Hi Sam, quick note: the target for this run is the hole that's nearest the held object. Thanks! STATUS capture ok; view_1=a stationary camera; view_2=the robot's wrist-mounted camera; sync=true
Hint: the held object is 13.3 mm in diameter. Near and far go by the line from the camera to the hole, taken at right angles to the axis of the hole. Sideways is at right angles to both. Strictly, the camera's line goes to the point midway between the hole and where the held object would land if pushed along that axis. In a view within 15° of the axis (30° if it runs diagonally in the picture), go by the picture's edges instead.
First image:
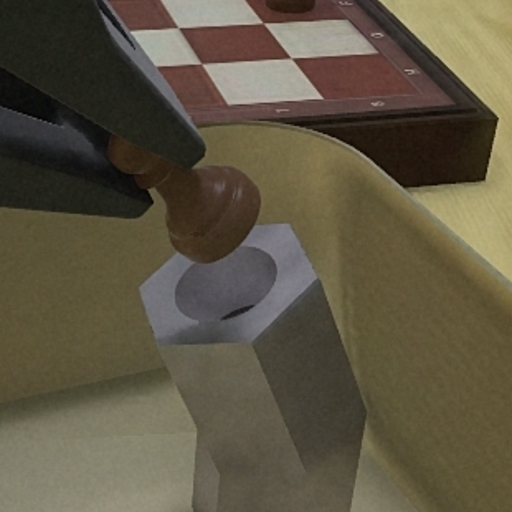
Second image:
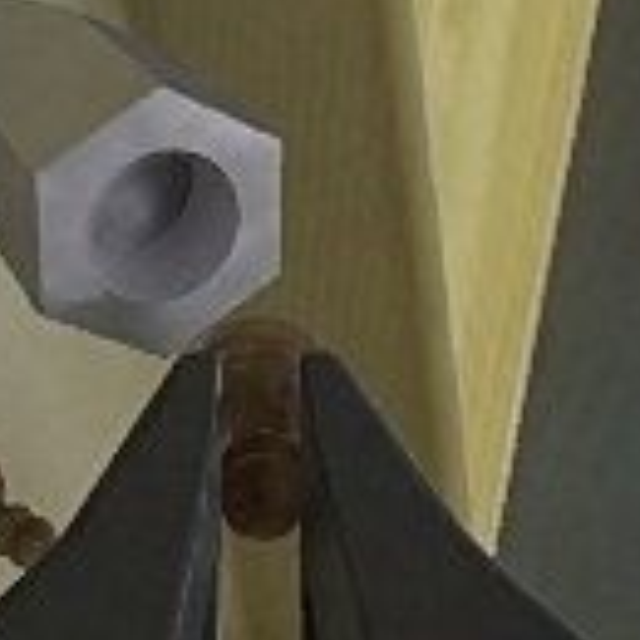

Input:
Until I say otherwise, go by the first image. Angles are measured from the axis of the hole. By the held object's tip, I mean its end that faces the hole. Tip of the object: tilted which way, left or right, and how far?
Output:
23° to the right
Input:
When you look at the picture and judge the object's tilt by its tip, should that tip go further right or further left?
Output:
The tip should go further left.
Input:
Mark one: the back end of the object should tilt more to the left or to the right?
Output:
right
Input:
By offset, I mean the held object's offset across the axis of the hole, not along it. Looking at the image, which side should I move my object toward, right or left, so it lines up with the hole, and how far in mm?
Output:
Left, 2.9 mm
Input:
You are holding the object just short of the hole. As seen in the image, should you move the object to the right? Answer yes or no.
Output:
No
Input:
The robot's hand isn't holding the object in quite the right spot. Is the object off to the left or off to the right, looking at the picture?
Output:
It's off to the right.
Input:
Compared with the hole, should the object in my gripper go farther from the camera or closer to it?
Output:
It should go farther from the camera.
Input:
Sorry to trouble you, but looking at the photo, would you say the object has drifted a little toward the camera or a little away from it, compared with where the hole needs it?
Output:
toward
